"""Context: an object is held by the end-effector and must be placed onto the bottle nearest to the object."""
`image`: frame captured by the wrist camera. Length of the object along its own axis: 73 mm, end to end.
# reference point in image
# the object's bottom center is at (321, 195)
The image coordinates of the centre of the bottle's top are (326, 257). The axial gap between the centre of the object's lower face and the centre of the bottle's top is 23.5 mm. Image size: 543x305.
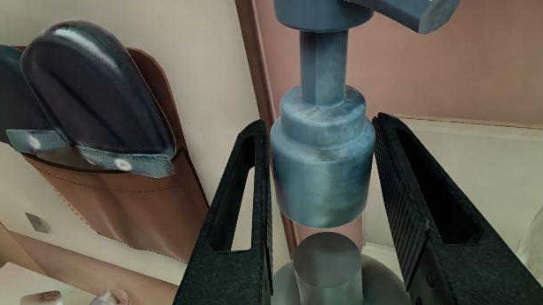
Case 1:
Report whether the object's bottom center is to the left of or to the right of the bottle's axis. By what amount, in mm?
right, 1 mm

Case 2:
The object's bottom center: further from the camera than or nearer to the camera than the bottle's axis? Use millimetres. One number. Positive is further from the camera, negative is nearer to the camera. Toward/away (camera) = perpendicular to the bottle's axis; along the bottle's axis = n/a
+7

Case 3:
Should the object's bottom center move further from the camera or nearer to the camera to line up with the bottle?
nearer

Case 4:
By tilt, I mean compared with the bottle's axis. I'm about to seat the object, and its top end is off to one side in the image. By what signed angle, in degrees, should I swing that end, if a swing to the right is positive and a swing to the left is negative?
-5.5°
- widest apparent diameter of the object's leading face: 91 px
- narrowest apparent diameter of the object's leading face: 64 px
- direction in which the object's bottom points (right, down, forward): [0.06, 0.78, 0.62]
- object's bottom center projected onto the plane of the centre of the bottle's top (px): (326, 241)
